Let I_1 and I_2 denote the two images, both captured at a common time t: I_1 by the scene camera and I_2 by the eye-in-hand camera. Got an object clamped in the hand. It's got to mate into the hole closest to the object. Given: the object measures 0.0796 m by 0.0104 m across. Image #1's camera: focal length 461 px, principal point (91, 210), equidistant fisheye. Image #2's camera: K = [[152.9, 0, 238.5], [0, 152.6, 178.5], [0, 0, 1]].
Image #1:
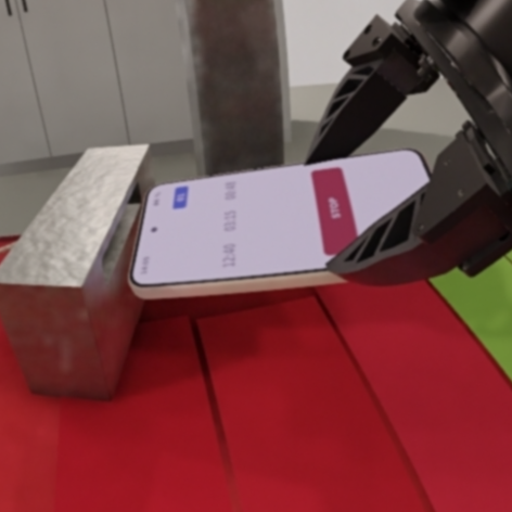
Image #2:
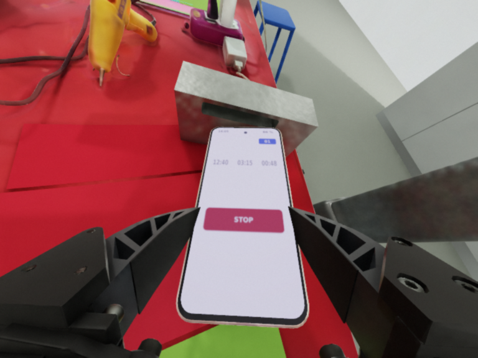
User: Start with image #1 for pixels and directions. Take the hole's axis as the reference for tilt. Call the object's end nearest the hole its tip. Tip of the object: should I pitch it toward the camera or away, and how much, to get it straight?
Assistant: Toward, 6°
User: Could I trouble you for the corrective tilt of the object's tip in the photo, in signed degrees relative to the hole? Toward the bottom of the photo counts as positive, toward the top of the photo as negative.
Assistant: -5°
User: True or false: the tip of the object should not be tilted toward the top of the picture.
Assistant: False
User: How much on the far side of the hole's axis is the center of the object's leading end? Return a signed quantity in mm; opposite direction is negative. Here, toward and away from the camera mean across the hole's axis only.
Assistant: 14.6
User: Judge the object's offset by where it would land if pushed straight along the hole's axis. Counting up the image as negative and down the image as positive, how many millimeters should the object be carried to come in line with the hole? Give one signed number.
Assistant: -6.2 mm
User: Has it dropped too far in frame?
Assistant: Yes
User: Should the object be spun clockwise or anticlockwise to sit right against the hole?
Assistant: clockwise
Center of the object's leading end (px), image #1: (138, 238)
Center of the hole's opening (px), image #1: (124, 226)
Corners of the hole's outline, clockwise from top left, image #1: (138, 179), (141, 202), (106, 287), (101, 260)
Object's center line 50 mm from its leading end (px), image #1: (226, 228)
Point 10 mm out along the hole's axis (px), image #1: (142, 226)
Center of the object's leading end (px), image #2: (245, 129)
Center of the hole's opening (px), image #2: (241, 117)
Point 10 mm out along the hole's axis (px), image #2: (240, 124)
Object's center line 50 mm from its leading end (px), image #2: (244, 163)
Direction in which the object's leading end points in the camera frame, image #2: [0.04, -0.84, 0.53]
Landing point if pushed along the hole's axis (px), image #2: (245, 127)
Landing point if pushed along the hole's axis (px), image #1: (131, 238)
